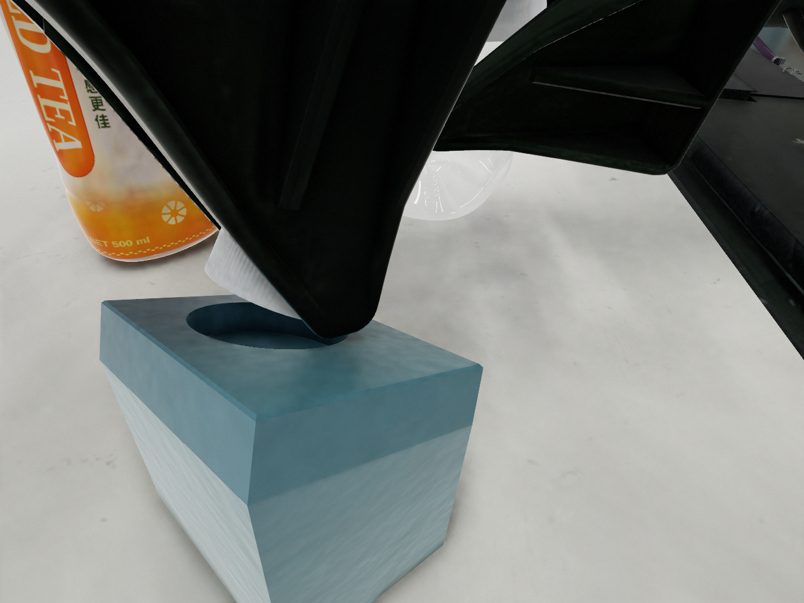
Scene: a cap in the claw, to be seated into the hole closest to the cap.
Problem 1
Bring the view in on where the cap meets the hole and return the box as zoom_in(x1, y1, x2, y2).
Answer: zoom_in(120, 160, 420, 460)
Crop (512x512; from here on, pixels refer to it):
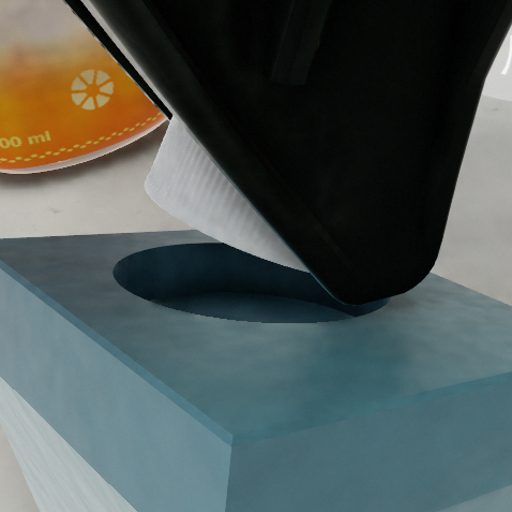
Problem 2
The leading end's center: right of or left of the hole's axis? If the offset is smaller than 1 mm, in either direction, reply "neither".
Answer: neither
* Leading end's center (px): [261, 227]
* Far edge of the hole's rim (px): [260, 245]
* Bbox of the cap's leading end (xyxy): [144, 178, 370, 279]
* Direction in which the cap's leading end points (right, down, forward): [-0.41, 0.90, 0.14]
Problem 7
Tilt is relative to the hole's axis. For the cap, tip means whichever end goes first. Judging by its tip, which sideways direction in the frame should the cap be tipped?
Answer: Right
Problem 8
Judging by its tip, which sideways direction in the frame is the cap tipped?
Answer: Left
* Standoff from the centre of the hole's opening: 6.6 mm
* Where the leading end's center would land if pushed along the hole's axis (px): [256, 276]
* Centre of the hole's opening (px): [257, 278]
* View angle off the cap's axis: 77 degrees
